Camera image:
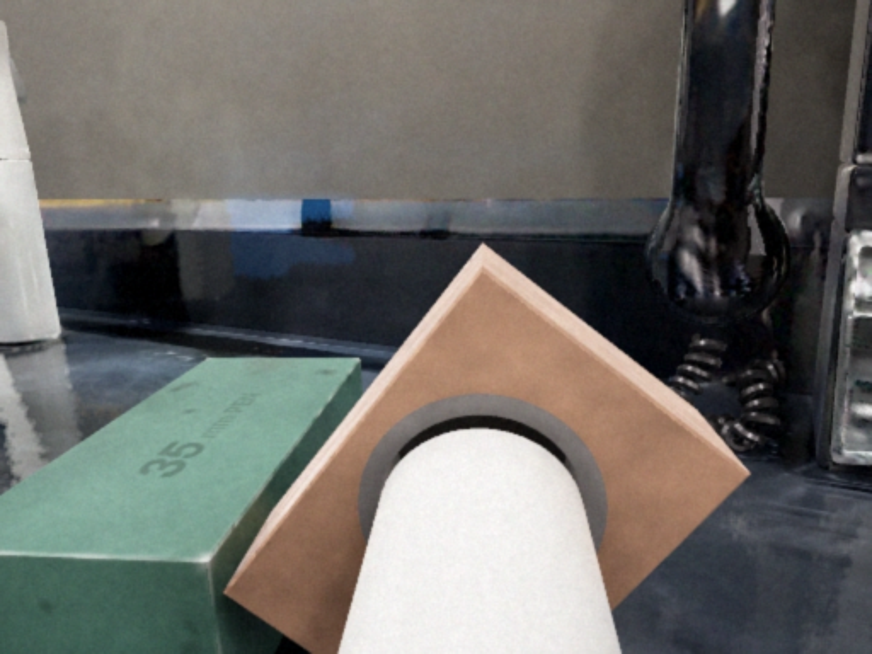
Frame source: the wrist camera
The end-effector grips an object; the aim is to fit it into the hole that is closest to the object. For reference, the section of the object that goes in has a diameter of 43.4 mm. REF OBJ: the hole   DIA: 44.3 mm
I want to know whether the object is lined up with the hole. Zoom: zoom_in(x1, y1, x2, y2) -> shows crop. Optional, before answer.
zoom_in(300, 304, 650, 654)
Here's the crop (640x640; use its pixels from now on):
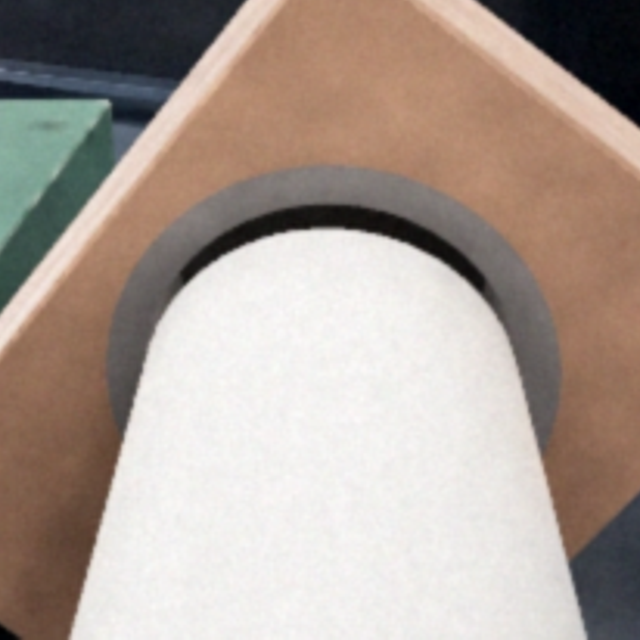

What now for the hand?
Swing the object's rear end 3° nearer to the camera, pivoting on its leading end. Move the object 0.5 mm nearer to the camera. Then slide it straight in.
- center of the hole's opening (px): (330,379)
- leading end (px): (329,394)
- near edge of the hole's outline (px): (332,204)
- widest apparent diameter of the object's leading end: 374 px
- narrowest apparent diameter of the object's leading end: 322 px
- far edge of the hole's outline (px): (329,541)
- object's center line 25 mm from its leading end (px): (328,542)
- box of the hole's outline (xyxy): [145, 205, 519, 540]
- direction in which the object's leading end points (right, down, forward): [0.07, -0.30, 0.95]
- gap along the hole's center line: 2.5 mm
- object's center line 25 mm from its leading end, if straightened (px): (328,530)
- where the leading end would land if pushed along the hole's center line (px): (329,383)
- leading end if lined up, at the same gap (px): (330,390)
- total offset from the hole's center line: 0.5 mm
